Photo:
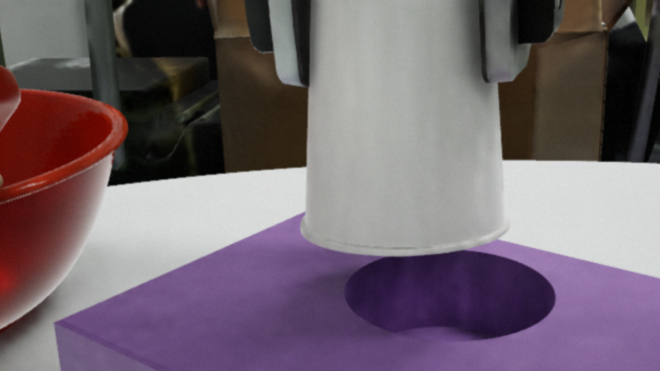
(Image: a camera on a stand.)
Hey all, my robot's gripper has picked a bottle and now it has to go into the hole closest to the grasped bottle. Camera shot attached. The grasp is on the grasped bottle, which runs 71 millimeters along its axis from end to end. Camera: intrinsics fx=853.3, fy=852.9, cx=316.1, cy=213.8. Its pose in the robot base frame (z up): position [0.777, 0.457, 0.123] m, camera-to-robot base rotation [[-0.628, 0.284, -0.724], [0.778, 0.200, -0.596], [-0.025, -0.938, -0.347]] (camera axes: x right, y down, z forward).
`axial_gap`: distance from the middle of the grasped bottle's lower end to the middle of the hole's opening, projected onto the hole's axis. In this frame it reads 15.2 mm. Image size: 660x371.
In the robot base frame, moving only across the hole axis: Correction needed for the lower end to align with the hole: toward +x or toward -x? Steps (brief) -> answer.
Move to the right ≈ 10.0 mm, along [-0.52, 0.85, 0.00]
Move further from the camera ≈ 2.0 mm, along [-0.85, -0.52, 0.00]
x: 10.0 × -0.52 + 2.0 × -0.85 = -6.9 mm
So: -x
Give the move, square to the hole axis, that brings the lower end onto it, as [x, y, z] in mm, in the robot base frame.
[-6.9, 7.5, 0.0]
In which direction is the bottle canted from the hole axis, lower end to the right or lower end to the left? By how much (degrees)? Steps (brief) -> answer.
Lower end at (404,229)
30 mm back along its center line: (401,93)
If it were straight, that would be at (406,96)
The difference has a component of 5.5 px to the left
At about 4.77 px/mm, that's 5.5 / 4.77 = 1.2 mm
Its top leans asin(1.2 / 30) = 2° that way, so its lower end points to the right
So: 2° right
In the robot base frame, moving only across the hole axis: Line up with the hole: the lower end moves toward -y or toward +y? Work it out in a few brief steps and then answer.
Move to the right ≈ 10.0 mm, along [-0.52, 0.85, 0.00]
Move further from the camera ≈ 2.0 mm, along [-0.85, -0.52, 0.00]
y: 10.0 × 0.85 + 2.0 × -0.52 = 7.5 mm
So: +y
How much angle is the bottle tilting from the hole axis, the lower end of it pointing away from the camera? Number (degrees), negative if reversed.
-6
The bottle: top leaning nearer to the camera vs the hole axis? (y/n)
no
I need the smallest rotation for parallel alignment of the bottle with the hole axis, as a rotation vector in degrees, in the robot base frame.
[-5, 4, 0]
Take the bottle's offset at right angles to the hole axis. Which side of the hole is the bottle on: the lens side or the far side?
the lens side
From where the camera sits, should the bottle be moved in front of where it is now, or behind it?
behind
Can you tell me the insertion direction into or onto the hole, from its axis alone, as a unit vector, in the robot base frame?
[0.00, 0.00, -1.00]
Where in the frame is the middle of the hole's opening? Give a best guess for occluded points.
(448,289)
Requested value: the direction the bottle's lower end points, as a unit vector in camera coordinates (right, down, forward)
[0.05, 0.97, 0.24]
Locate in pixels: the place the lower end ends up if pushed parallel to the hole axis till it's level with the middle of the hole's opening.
(403,292)
